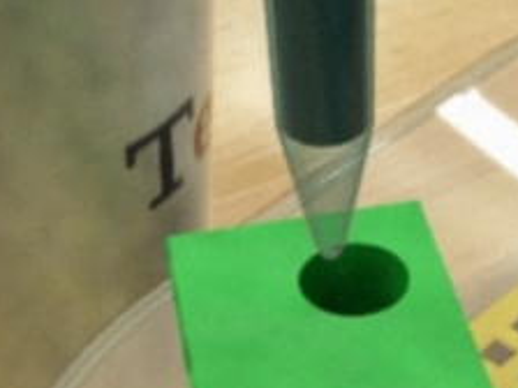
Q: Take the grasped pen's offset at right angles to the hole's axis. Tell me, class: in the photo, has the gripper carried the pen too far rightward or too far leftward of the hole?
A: It has carried it too far leftward.
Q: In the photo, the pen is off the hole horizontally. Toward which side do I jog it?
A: The right side
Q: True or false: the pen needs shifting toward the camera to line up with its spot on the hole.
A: False
